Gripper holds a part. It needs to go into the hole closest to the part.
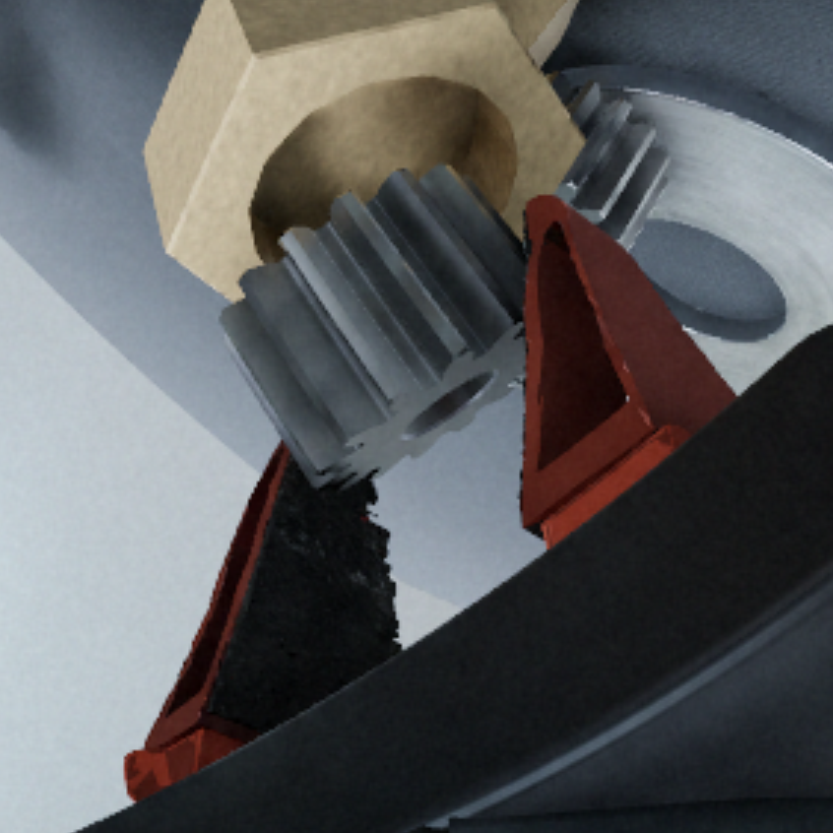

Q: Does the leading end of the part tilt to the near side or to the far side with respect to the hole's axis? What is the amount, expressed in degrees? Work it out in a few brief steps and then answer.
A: If it were straight, the part would be seen about 47° from end-on
It's seen about 68° from end-on
Its rear end leans 68 - 47 = 21° to the far side, so its leading end points to the near side
Final answer: 21° to the near side
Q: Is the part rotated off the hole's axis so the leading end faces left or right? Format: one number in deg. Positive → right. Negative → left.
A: -8
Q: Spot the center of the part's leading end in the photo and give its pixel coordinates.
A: [348, 263]
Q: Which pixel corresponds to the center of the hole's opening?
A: [389, 198]
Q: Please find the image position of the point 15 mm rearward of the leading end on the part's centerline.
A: [407, 346]
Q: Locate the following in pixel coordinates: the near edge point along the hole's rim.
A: [341, 94]
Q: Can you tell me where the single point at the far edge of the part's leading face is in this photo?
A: [368, 308]
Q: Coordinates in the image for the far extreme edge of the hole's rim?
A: [428, 281]
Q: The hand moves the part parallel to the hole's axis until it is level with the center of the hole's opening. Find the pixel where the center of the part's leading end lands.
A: [329, 222]
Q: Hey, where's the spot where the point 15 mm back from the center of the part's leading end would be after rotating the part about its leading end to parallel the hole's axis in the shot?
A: [384, 338]
